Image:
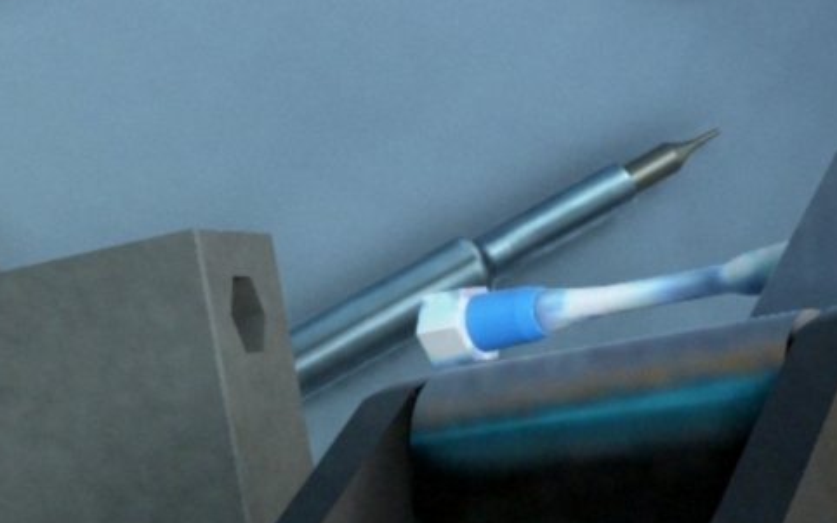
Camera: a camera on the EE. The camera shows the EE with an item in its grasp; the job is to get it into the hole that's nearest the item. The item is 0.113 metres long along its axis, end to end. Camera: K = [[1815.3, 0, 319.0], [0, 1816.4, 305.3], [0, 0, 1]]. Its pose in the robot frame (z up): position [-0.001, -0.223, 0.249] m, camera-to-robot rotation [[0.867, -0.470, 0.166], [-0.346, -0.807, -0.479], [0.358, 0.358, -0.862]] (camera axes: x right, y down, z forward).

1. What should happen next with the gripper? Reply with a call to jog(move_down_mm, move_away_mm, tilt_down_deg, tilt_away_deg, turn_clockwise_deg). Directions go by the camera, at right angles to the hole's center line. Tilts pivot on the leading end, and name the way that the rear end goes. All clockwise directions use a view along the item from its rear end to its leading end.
jog(-6.2, -1.6, 0, 18, 0)
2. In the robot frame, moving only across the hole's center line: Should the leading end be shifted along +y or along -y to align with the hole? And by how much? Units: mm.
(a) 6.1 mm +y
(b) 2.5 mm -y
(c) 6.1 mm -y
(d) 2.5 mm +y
a
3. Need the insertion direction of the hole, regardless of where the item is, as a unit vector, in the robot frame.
[-0.83, 0.00, -0.56]
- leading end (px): x=438, y=331
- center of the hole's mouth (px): x=248, y=314
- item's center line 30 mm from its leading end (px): x=671, y=288
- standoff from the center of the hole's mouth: 22.0 mm
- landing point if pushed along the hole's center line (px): x=263, y=365
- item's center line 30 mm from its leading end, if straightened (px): x=698, y=280
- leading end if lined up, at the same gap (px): x=423, y=278
